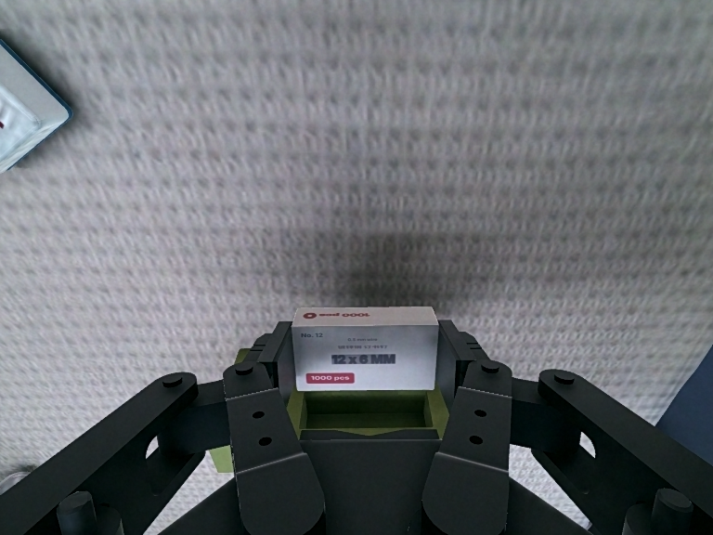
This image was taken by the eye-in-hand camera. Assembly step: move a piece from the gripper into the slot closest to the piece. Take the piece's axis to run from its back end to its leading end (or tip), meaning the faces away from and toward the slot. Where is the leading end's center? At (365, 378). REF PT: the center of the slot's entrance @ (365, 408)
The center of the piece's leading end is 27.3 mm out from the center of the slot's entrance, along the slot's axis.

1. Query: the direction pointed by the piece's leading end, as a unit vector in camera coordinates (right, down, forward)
[0.01, 0.93, 0.37]
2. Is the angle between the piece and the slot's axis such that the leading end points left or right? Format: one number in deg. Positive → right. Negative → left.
0
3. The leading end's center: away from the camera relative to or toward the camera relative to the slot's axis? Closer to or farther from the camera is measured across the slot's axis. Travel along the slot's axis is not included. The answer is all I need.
toward
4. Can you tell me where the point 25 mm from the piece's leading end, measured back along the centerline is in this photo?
(364, 326)
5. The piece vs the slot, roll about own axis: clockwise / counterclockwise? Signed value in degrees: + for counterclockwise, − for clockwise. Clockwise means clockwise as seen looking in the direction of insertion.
0
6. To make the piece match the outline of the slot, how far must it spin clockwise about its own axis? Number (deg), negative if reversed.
0
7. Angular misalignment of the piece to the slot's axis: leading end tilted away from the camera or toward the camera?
toward
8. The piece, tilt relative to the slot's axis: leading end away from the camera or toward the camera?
toward
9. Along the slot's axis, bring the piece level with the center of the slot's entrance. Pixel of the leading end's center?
(365, 418)
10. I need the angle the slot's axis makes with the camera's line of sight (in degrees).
36 deg
